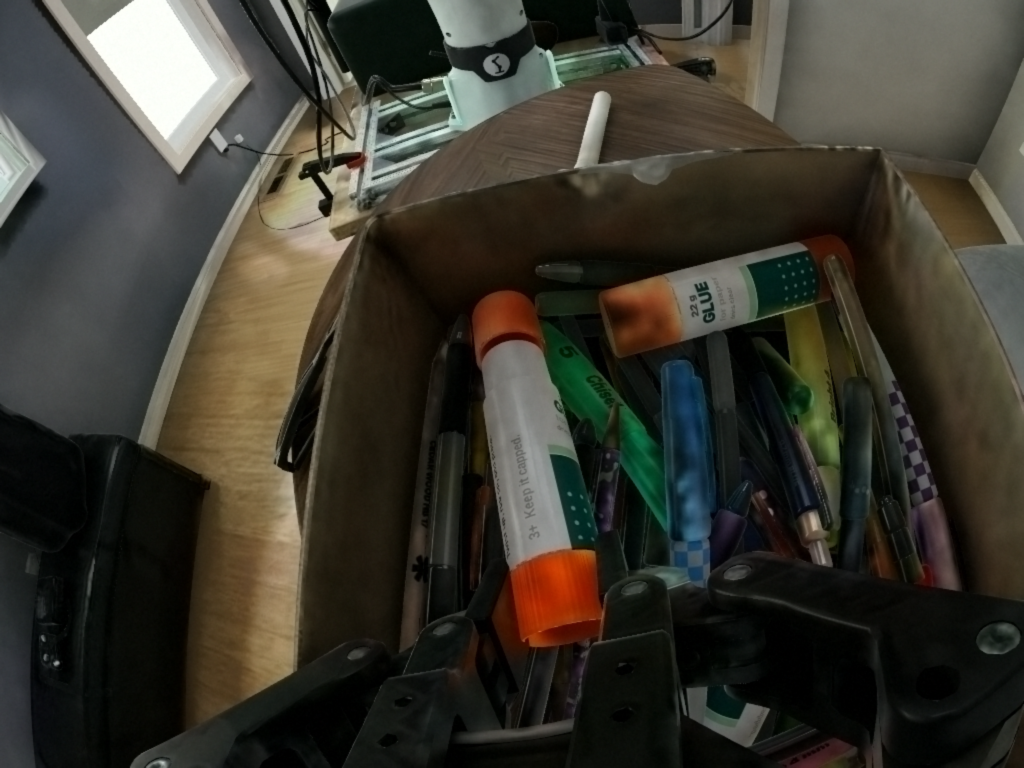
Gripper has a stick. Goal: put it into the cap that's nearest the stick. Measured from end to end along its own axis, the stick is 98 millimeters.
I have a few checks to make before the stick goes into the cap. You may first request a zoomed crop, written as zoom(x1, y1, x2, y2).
zoom(350, 270, 640, 560)
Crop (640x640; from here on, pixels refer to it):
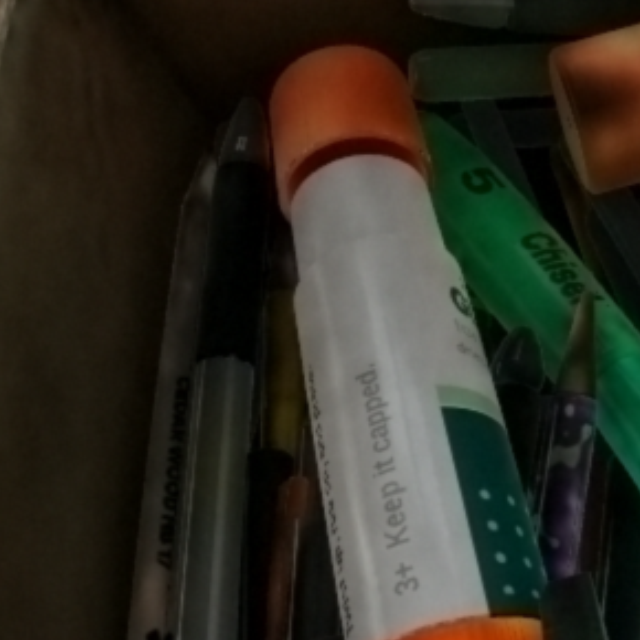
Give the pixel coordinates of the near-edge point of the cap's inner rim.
(346, 138)
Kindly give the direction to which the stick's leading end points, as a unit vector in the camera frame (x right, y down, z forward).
[-0.15, -0.72, 0.68]
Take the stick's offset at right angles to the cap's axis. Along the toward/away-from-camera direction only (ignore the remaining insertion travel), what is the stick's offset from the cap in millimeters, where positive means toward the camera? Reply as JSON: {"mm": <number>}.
{"mm": -2}
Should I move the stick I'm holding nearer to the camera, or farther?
I should move it nearer.
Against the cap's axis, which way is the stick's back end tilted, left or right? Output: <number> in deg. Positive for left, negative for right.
-0.9
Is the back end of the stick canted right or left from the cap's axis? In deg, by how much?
Right, 0.9°
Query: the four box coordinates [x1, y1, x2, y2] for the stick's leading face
[290, 154, 428, 255]
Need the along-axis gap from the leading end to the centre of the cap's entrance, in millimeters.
2 mm
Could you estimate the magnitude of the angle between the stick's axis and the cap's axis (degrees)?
0.9°
